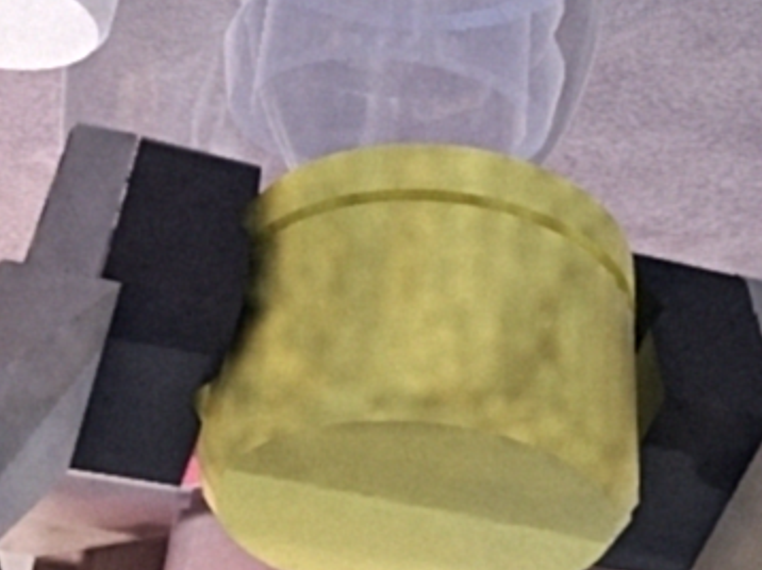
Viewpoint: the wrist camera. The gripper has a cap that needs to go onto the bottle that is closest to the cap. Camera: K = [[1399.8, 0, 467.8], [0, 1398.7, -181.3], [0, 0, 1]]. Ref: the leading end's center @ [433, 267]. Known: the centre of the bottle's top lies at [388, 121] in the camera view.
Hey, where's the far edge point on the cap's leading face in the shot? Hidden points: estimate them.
[421, 368]

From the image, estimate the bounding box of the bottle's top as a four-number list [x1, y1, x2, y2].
[228, 45, 550, 185]

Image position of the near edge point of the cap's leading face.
[447, 145]

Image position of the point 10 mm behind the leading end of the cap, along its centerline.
[424, 388]

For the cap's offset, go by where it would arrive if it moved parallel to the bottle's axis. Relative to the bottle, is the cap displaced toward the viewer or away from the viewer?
Away from the viewer

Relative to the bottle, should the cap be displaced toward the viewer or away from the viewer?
Toward the viewer

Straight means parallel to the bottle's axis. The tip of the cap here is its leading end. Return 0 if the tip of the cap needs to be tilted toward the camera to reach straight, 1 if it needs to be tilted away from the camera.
0

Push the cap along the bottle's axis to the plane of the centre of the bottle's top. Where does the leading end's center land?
[441, 158]
